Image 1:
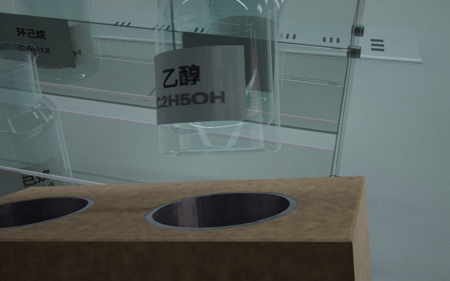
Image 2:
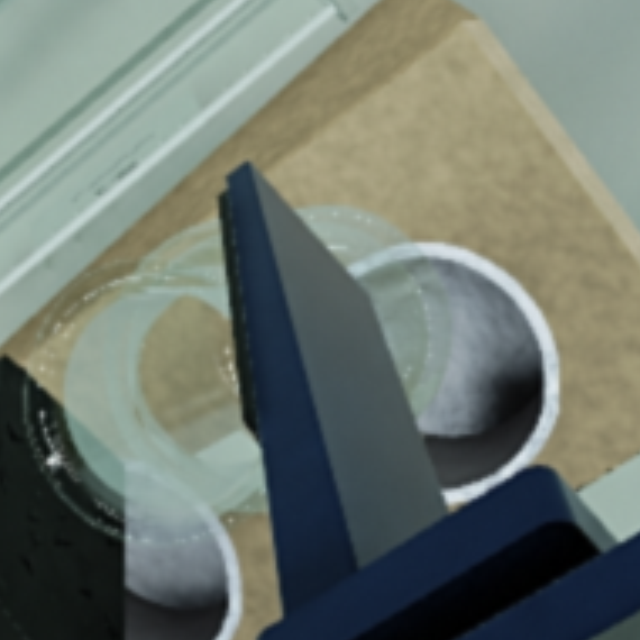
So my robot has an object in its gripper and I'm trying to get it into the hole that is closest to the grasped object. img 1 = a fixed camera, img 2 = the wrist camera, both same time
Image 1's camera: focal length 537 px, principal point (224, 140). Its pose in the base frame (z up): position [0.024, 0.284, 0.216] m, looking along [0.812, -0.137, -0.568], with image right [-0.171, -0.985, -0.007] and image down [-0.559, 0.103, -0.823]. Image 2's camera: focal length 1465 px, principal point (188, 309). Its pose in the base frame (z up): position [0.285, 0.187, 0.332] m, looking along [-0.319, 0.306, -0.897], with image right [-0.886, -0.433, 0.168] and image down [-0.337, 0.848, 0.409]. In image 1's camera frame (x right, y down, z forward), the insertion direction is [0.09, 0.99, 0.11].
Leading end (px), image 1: (220, 154)
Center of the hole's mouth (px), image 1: (221, 208)
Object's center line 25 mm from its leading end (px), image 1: (218, 84)
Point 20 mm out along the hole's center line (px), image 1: (216, 147)
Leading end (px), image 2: (332, 328)
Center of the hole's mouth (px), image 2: (423, 375)
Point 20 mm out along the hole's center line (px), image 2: (408, 403)
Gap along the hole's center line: 15.3 mm
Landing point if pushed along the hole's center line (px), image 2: (347, 311)
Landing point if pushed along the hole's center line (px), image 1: (224, 196)

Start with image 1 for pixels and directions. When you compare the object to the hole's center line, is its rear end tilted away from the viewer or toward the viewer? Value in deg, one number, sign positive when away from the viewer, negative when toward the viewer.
6

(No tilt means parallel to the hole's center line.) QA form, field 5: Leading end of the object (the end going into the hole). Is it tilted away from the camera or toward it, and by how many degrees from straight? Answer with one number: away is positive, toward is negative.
-6°

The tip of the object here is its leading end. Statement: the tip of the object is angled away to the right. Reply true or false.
false

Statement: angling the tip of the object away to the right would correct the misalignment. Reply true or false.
true

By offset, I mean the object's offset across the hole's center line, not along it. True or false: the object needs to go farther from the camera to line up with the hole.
False
